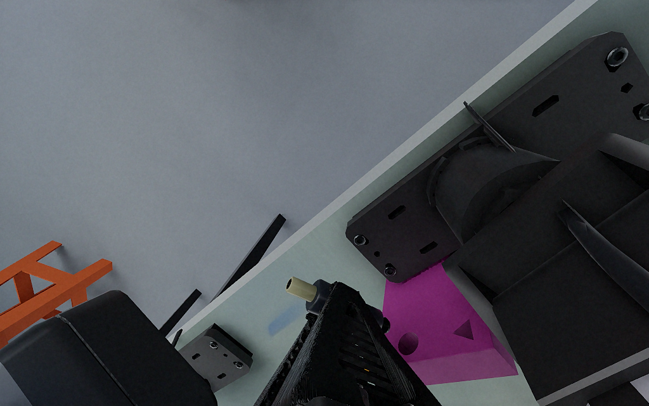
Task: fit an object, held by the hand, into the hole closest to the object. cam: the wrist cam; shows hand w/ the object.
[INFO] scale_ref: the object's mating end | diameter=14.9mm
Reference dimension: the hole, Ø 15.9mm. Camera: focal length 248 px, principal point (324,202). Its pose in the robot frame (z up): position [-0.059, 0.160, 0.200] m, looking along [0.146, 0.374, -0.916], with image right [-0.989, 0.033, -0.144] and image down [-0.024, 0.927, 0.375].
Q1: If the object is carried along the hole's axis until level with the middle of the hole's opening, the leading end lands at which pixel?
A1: (414,354)
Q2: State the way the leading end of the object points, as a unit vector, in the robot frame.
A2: [-0.81, 0.56, -0.18]
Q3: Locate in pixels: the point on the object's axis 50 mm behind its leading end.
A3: (316,296)
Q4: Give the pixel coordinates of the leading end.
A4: (386,326)
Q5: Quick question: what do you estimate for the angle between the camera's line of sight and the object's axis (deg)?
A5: 52 degrees
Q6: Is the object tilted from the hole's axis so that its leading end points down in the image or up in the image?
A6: Up
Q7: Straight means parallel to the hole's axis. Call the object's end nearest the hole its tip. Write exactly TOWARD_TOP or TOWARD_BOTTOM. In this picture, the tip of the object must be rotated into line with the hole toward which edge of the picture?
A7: TOWARD_BOTTOM
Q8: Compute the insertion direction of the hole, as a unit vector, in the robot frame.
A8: [-0.66, 0.75, 0.00]
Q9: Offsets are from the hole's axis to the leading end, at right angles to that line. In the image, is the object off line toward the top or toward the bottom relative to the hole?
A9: Toward the bottom
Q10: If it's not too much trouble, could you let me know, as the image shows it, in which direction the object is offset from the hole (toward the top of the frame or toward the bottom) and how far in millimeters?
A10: Toward the bottom of the frame, 2.2 mm
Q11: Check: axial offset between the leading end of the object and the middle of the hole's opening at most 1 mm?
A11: No
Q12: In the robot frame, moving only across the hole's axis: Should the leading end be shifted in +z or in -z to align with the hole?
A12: -z
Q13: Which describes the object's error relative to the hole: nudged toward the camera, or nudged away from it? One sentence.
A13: It's nudged toward the camera.
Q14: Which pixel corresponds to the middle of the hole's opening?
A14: (408,343)
